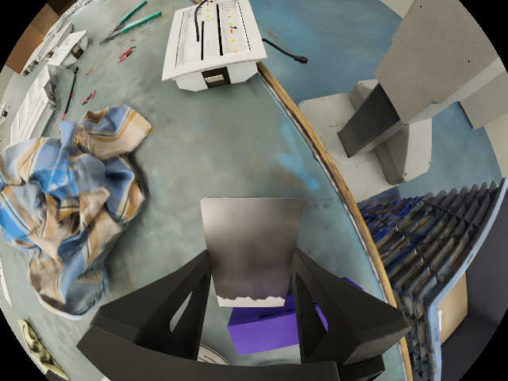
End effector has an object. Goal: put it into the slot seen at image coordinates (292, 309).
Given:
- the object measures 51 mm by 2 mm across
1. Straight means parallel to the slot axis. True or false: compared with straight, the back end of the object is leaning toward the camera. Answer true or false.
true
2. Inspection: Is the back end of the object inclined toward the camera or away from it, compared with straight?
The back end is inclined 33.2° toward the camera.
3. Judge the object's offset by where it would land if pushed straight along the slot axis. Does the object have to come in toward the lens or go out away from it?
in
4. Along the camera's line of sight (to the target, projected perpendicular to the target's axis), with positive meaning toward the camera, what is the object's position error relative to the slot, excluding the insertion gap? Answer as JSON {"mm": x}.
{"mm": -4.5}
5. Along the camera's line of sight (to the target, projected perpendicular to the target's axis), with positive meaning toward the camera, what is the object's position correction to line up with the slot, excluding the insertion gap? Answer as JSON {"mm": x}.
{"mm": 4.5}
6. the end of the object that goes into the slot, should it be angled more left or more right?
right
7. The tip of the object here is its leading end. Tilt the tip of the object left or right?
Right
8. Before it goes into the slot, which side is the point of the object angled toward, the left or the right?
It's angled toward the left.
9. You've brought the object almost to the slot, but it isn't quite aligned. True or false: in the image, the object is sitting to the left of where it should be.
True
